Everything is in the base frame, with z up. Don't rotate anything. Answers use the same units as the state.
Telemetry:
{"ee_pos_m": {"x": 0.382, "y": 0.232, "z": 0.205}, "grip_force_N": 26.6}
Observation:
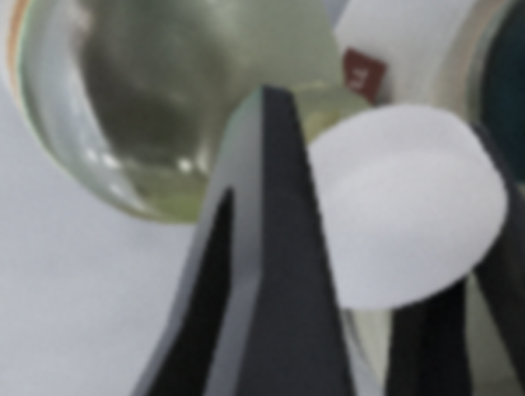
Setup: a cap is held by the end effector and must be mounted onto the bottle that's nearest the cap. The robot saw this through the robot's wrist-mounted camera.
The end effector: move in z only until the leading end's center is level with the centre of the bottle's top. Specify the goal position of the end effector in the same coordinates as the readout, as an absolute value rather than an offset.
{"x": 0.382, "y": 0.232, "z": 0.193}
